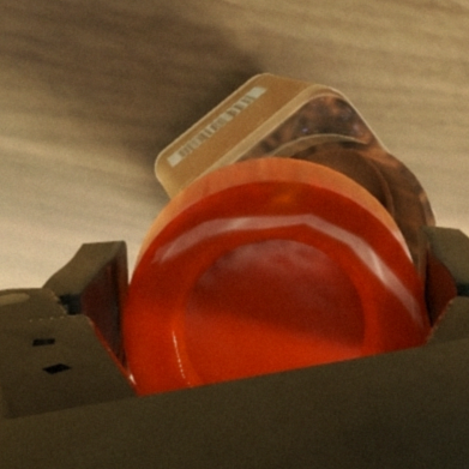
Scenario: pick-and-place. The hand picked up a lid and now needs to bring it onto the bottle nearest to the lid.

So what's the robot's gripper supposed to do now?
Swing the lid's rear end 10 deg right and 4 deg up in the image, pivoting on its leading end. Shift the lid 19 mm right and 2 mm up in the image. Then push it straight on.
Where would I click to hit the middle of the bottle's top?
[340, 239]
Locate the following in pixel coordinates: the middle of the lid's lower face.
[273, 296]
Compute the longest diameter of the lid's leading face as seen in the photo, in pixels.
283 px
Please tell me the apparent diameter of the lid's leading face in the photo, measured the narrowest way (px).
272 px
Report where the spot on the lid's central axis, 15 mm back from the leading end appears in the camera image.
[275, 329]
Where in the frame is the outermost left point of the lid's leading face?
[131, 295]
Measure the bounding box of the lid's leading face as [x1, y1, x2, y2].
[132, 157, 414, 430]
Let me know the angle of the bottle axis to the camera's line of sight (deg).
17 deg
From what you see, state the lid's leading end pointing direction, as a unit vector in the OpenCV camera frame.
[0.00, -0.15, 0.99]
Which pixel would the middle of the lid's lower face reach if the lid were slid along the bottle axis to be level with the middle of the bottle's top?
[242, 254]
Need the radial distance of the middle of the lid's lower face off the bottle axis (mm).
19 mm
